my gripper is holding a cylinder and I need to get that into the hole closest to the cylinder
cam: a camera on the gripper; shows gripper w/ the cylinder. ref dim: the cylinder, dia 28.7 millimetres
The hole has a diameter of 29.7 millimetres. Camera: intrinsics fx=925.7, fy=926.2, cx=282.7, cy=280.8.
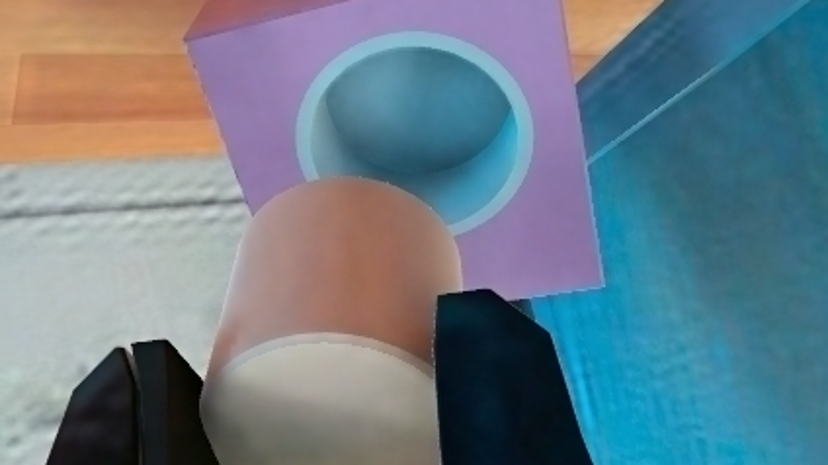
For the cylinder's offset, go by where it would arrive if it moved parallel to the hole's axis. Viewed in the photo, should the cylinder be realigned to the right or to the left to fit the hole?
Right
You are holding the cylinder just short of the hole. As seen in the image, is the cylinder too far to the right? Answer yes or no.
No
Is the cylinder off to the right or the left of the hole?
It's off to the left.
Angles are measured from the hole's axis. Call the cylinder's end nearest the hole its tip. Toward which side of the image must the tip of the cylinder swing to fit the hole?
Right
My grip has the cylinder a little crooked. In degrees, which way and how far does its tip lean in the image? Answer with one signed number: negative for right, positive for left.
3°
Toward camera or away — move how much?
6 mm toward the camera.
